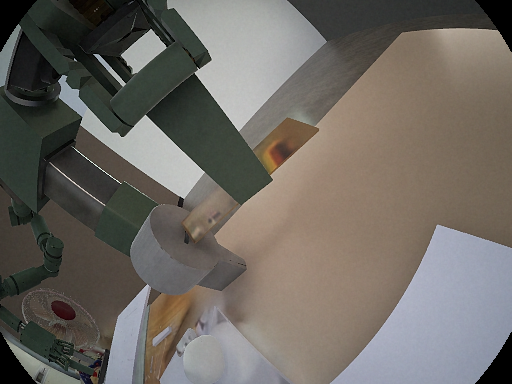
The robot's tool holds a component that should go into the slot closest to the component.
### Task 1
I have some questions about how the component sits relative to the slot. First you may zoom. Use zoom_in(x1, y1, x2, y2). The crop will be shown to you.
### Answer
zoom_in(140, 180, 240, 280)
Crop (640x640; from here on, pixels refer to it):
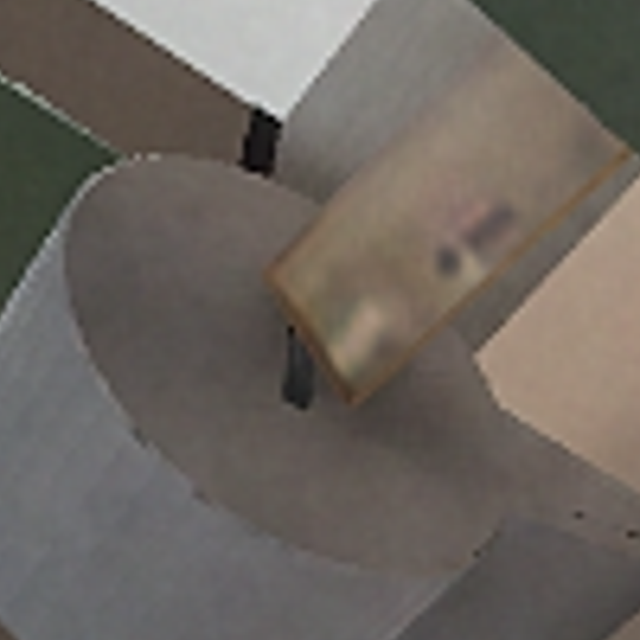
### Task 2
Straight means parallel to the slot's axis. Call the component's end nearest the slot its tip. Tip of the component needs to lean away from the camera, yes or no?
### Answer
Yes
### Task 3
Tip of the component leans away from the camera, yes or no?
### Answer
No
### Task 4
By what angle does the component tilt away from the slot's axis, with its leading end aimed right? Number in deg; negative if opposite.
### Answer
-4.6
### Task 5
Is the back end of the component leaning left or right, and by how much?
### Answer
Right, 4.6°
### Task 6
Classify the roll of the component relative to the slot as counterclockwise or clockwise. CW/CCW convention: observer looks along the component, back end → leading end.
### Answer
Counterclockwise
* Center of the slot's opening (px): (302, 347)
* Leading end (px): (305, 341)
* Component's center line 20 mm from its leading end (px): (422, 225)
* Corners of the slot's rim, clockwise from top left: (296, 286), (320, 300), (309, 414), (282, 399)
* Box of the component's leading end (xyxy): [259, 274, 354, 411]
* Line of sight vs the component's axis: 59.9°
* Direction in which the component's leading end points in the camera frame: [-0.72, 0.68, 0.14]
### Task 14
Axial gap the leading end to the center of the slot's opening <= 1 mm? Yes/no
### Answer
Yes
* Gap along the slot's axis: 0.7 mm
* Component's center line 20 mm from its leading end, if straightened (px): (407, 218)
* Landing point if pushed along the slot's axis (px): (302, 345)
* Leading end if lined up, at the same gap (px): (305, 343)
